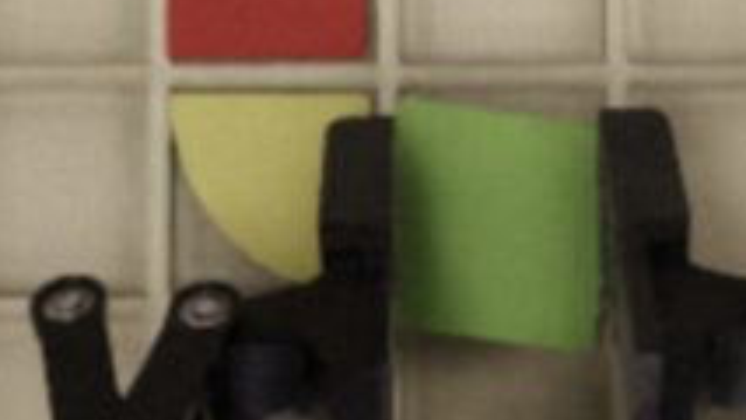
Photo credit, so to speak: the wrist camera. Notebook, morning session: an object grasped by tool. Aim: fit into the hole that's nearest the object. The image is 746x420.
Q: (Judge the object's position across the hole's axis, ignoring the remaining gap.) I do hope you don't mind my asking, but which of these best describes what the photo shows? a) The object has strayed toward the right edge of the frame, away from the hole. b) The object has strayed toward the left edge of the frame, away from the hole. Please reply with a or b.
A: b
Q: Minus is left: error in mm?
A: -1.8 mm
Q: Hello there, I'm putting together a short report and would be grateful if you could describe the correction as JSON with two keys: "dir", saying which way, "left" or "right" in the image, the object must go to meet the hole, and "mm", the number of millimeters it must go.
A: {"dir": "right", "mm": 1.8}
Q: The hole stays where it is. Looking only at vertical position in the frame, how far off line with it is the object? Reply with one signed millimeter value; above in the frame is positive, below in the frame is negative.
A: -0.9 mm
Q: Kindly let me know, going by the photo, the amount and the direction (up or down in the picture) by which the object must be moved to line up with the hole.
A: Up, 0.9 mm
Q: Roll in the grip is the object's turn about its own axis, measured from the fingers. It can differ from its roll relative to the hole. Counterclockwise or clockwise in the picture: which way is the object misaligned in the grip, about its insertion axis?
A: clockwise
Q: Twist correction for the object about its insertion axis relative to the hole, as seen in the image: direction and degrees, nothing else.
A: counterclockwise 8°
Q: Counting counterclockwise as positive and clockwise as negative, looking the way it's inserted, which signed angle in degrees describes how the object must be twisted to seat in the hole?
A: 8°
